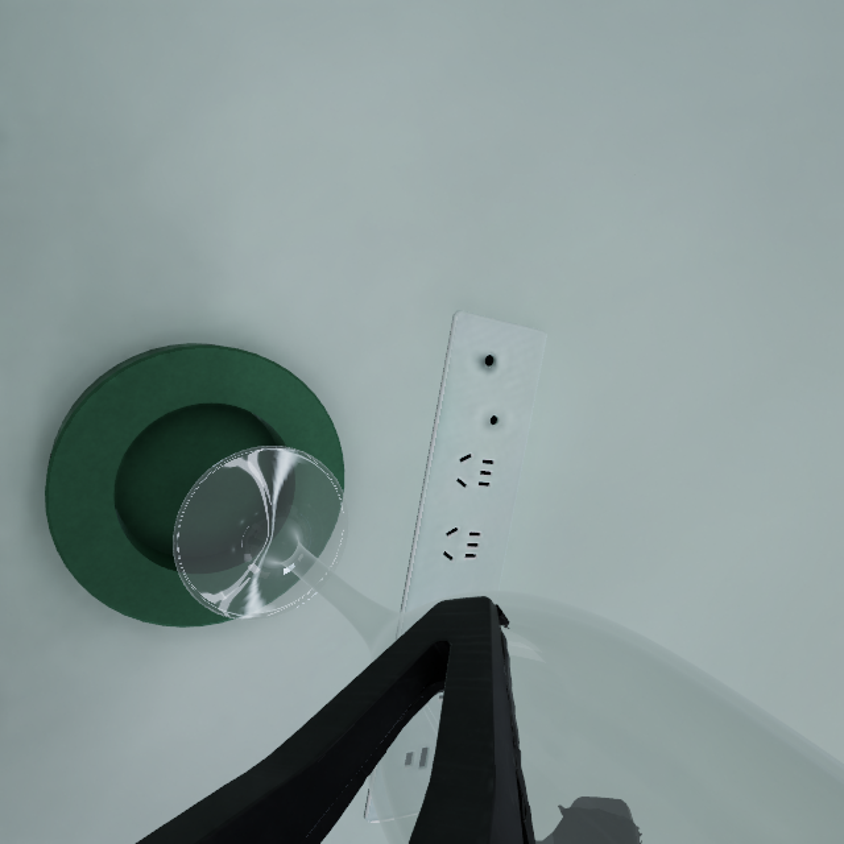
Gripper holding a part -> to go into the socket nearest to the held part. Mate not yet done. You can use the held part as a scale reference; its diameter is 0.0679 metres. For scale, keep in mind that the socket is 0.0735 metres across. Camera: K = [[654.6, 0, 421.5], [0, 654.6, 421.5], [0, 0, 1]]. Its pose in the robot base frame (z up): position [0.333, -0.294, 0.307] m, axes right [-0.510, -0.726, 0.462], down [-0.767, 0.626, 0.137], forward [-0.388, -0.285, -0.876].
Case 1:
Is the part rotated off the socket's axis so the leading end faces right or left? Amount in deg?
3 deg left
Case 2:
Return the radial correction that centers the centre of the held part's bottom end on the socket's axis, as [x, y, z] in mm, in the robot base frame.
[16.0, 5.4, 0.0]
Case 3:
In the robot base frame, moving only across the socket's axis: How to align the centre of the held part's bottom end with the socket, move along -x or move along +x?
+x
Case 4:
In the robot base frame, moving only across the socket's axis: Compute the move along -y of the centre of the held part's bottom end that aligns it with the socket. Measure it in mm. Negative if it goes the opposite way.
-5.4
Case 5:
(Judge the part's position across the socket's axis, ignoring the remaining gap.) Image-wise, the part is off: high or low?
Low
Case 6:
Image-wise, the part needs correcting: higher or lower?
Higher
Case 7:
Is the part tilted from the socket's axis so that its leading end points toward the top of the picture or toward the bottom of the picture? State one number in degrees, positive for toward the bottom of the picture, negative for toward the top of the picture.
1
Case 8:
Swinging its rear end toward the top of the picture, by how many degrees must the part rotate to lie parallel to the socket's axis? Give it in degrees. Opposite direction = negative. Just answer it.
-1
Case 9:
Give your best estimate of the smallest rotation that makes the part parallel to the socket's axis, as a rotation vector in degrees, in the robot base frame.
[-3, 1, 0]
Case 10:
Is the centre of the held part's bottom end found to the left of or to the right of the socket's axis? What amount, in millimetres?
13.6 mm right
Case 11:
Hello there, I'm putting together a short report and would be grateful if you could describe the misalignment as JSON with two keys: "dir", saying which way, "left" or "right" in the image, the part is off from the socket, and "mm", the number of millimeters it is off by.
{"dir": "right", "mm": 13.6}
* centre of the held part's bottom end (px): (265, 532)
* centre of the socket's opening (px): (210, 489)
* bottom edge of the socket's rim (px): (214, 572)
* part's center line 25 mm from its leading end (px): (287, 551)
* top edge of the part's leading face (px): (261, 445)
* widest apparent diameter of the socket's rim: 184 px
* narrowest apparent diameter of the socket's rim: 167 px
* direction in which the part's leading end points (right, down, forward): [-0.51, -0.12, 0.85]
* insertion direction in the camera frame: [-0.46, -0.14, 0.88]
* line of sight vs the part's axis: 24 deg
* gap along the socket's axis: 37.0 mm
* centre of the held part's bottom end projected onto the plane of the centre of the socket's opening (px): (243, 508)
